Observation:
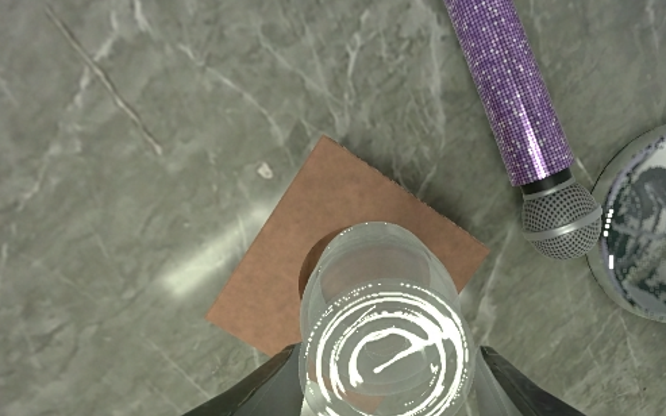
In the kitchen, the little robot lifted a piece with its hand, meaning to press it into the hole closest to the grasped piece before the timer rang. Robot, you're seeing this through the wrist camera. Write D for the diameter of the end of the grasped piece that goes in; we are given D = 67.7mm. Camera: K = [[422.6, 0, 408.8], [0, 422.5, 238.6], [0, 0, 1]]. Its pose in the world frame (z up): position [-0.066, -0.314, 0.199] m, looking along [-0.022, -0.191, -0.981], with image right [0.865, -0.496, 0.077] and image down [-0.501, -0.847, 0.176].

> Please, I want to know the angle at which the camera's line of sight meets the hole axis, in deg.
17°
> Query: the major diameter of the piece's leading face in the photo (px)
118 px
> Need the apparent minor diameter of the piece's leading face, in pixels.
114 px
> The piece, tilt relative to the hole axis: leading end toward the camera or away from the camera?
Away
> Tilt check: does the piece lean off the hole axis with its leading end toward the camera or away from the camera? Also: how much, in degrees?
Away, 2°
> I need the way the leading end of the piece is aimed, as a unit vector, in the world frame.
[-0.05, -0.01, -1.00]
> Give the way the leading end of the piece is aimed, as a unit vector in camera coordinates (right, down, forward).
[-0.11, -0.14, 0.98]
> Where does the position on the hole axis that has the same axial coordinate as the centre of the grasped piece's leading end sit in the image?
(361, 287)
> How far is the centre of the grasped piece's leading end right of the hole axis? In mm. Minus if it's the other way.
8.1
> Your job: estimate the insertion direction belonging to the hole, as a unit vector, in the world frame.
[0.00, 0.00, -1.00]
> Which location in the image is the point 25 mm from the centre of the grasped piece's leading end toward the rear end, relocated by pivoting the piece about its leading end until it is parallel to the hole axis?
(376, 293)
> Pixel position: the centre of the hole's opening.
(361, 286)
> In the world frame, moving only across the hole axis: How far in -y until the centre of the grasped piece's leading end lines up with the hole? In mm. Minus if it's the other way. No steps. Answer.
-0.6
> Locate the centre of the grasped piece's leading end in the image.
(376, 279)
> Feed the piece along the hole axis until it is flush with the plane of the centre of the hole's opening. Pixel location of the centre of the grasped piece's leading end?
(376, 279)
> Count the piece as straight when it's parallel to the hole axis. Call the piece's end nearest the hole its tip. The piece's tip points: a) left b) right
a
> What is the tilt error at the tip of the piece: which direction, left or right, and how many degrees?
Left, 2°
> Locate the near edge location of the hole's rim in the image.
(365, 225)
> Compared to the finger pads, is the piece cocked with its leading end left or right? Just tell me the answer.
Left
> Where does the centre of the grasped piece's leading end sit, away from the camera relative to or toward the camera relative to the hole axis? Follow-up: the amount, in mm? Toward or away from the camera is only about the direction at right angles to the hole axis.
Toward, 4.8 mm
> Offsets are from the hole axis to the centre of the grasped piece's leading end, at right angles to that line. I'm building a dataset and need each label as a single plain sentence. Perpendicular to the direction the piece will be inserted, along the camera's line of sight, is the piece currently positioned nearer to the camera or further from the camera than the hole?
It is positioned nearer to the camera.
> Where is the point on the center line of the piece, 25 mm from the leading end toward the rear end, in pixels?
(377, 291)
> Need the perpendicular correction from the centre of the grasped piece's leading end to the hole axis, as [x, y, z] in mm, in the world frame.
[-9.4, 0.6, 0.0]
